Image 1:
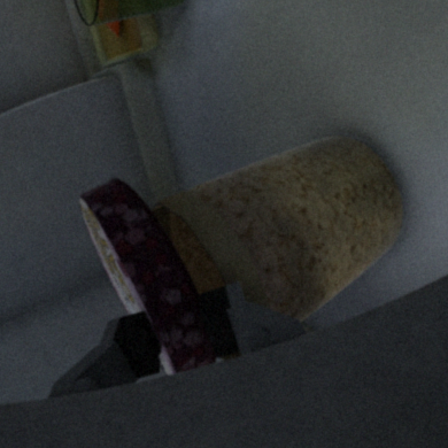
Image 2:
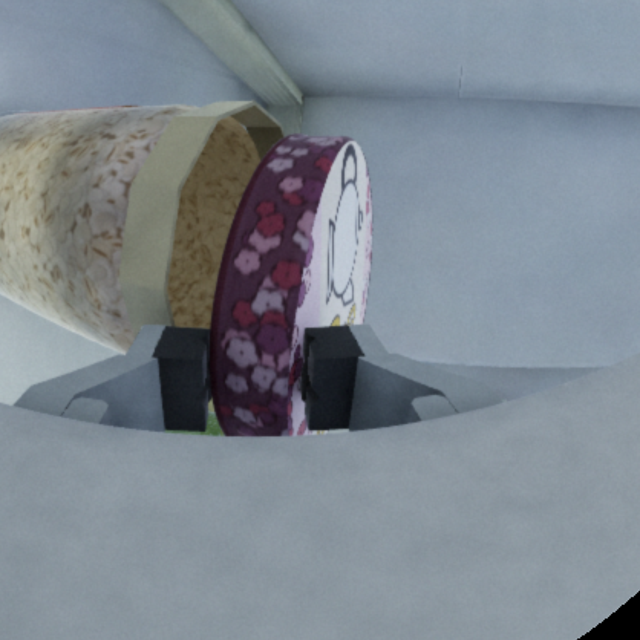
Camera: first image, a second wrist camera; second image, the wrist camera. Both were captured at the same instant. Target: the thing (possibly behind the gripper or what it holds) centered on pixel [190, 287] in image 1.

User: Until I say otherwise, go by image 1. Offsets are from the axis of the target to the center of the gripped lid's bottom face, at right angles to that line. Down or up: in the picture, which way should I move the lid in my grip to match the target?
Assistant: down
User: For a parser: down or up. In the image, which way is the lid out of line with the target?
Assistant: up
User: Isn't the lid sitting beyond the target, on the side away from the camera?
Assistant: No
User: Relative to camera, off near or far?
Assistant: Near
